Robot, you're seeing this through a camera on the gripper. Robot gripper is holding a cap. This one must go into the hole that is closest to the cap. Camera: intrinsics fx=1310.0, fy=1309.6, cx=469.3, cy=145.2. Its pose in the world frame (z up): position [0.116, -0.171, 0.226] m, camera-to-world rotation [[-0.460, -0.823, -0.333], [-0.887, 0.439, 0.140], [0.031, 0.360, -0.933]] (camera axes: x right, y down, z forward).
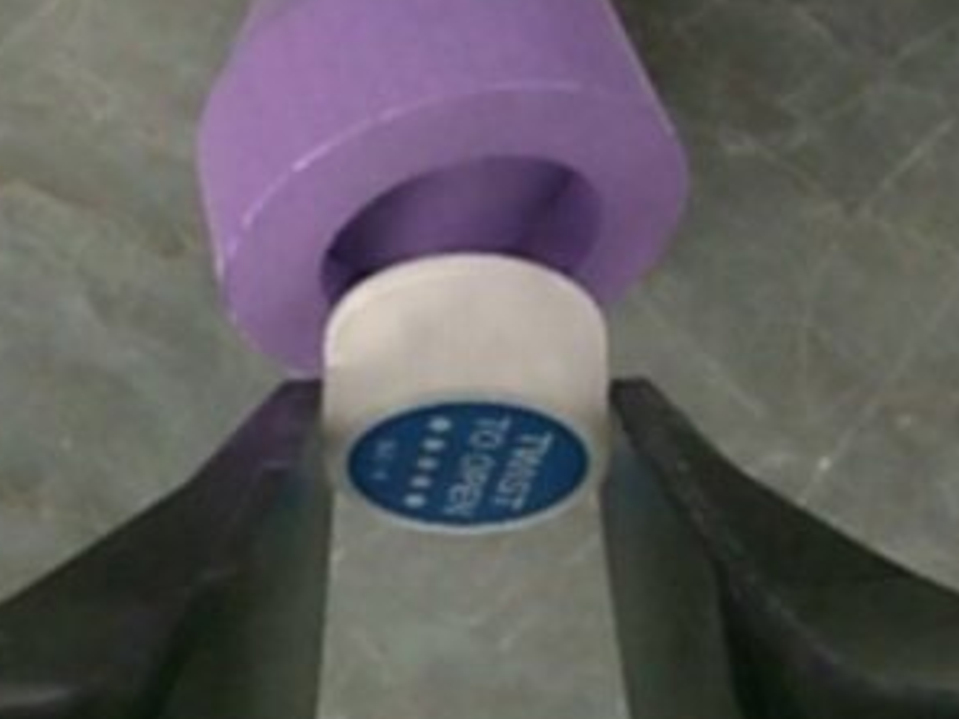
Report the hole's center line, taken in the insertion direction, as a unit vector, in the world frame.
[0.53, 0.00, -0.85]
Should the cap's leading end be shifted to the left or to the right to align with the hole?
right
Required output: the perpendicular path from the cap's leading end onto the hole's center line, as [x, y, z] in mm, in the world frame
[2.7, -3.7, 1.7]
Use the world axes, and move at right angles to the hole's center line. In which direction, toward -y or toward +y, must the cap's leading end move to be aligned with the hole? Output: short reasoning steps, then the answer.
Move to the right ≈ 2.9 mm, along [-0.19, -0.97, -0.12]
Move further from the camera ≈ -3.9 mm, along [-0.83, 0.23, -0.52]
y: 2.9 × -0.97 + -3.9 × 0.23 = -3.7 mm
So: -y
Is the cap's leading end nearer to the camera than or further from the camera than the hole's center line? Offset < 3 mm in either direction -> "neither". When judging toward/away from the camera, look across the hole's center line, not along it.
further
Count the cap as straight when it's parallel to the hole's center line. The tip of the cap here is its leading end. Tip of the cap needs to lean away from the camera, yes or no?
No
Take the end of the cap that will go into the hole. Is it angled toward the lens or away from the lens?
Away from the lens
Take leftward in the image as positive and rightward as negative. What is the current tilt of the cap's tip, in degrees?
-14°
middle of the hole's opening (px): [463, 252]
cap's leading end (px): [465, 342]
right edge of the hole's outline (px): [602, 206]
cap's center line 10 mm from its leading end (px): [467, 420]
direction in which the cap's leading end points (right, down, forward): [-0.02, -0.72, 0.69]
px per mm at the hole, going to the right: 8.9
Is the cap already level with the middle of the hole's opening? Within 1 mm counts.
no
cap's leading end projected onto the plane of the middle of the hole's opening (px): [445, 278]
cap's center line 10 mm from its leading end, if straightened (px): [490, 420]
